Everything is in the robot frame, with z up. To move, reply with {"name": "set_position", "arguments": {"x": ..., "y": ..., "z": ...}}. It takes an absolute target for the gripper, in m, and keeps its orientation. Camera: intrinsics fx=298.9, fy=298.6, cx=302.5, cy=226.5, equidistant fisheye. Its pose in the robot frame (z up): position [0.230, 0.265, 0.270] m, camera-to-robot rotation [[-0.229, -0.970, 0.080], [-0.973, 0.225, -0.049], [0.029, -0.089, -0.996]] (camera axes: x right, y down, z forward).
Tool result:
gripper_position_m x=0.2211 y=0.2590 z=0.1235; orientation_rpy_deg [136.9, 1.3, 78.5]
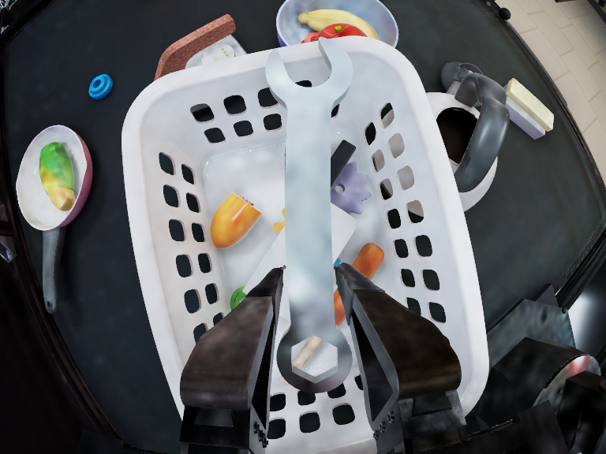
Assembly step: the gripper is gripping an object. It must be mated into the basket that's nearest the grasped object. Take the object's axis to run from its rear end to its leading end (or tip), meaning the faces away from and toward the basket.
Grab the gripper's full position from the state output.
x=0.2211 y=0.2590 z=0.1235
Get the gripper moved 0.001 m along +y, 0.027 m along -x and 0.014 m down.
{"name": "set_position", "arguments": {"x": 0.1941, "y": 0.2600, "z": 0.1095}}
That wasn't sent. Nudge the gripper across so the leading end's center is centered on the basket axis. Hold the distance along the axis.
{"name": "set_position", "arguments": {"x": 0.1980, "y": 0.2678, "z": 0.1235}}
